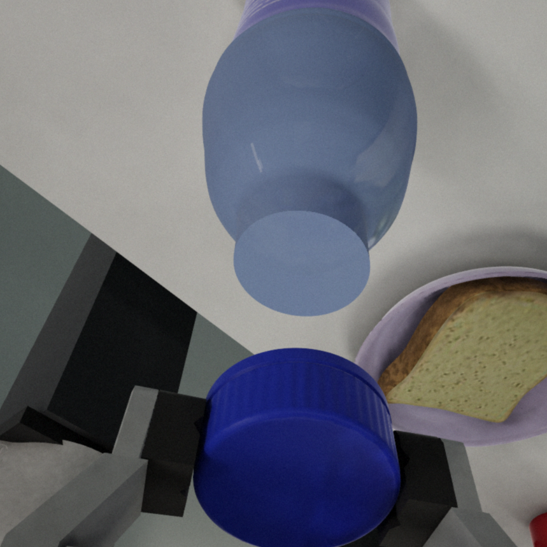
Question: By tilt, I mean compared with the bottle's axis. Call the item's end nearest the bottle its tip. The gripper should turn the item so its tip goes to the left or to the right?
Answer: So the tip goes to the right.
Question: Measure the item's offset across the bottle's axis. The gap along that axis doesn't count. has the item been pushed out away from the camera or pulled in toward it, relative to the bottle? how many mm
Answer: pushed out away from the camera, 13.6 mm
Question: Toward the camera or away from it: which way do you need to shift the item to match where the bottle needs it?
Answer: Toward
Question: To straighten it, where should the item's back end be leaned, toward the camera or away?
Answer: It should be leaned away from the camera.
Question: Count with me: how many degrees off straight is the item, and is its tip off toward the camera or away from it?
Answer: 12 degrees, away from the camera.
